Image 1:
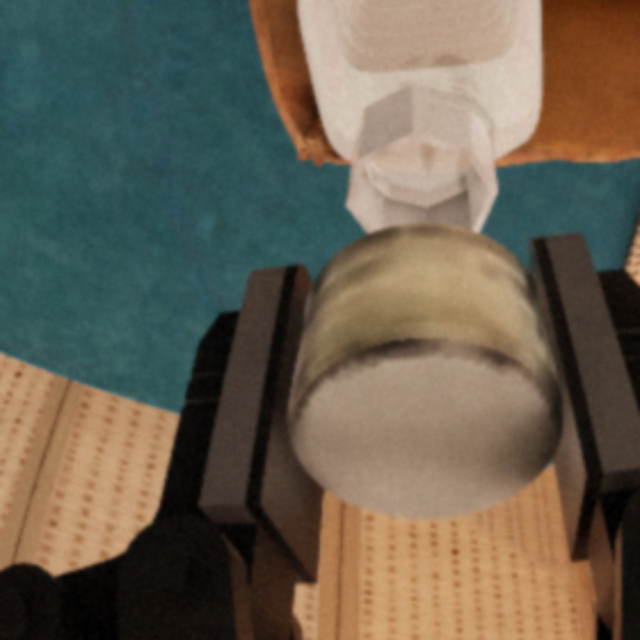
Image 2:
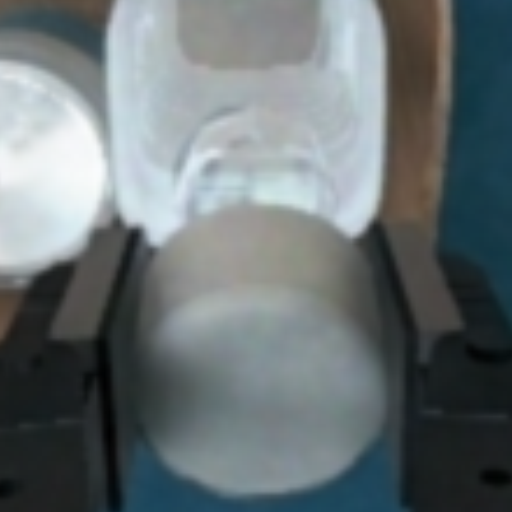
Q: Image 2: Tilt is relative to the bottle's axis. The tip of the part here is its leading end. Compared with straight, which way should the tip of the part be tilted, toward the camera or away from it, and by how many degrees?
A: Away from the camera, 9°
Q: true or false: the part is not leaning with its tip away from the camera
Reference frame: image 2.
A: true
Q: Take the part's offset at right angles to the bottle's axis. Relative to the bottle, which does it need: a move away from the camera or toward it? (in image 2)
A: toward
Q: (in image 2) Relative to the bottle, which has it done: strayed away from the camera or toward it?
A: away
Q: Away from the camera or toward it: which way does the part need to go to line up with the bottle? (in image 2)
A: toward
